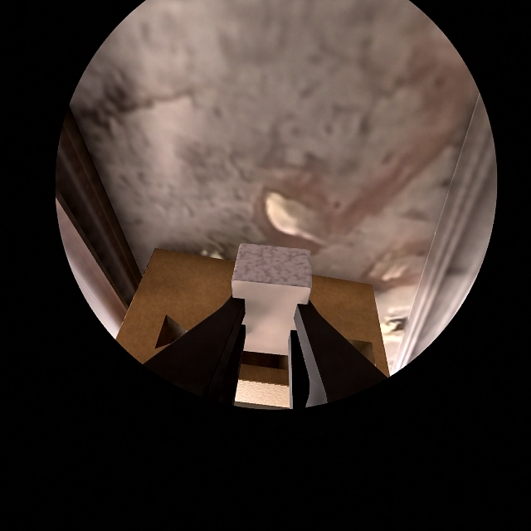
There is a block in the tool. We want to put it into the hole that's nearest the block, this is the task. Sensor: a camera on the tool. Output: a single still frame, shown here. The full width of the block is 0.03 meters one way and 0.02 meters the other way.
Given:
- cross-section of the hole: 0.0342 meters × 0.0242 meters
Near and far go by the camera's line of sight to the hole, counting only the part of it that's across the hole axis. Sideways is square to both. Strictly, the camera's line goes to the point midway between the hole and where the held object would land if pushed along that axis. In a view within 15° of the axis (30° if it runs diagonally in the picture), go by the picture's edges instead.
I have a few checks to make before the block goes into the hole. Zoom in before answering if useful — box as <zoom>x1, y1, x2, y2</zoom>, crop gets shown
<zoom>180, 240, 350, 410</zoom>
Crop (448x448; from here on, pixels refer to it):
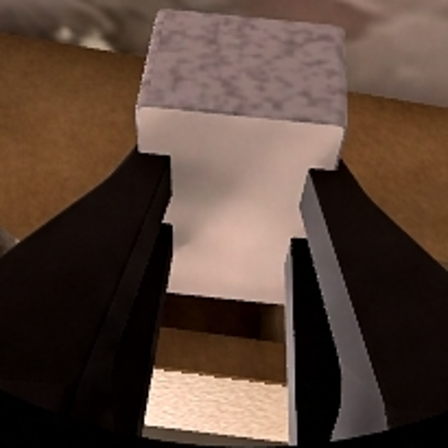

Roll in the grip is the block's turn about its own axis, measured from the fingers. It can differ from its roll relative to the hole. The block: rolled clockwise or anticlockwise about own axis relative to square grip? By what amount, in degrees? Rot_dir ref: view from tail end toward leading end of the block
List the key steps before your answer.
Across its leading end, its midline runs from [155, 246] to [299, 261]
Square in the fingers, that would run from [155, 247] to [299, 259]
So it's rolled about 1° clockwise
=> Clockwise, 1°

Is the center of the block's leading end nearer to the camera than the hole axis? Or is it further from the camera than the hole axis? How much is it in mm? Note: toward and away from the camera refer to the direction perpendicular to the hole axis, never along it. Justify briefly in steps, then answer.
Leading end at [227, 253], hole at [216, 278]
Gap along the axis ≈ 13.2 mm
Pushed straight in, it lands at [216, 277]
Its miss has a component of 0.8 px further from the camera
Scale that way ≈ 4.31 px/mm
Offset = 0.8 / 4.31 = 0.2 mm
=> Further, 0.2 mm

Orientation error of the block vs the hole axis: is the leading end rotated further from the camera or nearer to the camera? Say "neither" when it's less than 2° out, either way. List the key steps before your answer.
If it were straight, the block would be seen about 25° from end-on
It's seen about 28° from end-on
Its tail end leans 28 - 25 = 3° further from the camera, so its leading end points nearer to the camera
=> Nearer

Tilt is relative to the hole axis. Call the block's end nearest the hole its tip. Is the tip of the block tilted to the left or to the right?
The tip is tilted to the right.

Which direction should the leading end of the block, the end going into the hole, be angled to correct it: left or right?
left

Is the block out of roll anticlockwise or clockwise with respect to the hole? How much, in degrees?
Clockwise, 1°

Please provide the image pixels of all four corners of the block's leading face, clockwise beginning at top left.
[162, 204], [300, 219], [298, 307], [147, 291]

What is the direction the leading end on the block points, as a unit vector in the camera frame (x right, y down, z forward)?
[-0.05, 0.68, 0.73]

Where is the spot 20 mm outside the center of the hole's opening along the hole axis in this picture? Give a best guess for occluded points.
[232, 240]

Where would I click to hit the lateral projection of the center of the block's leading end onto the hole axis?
[226, 254]
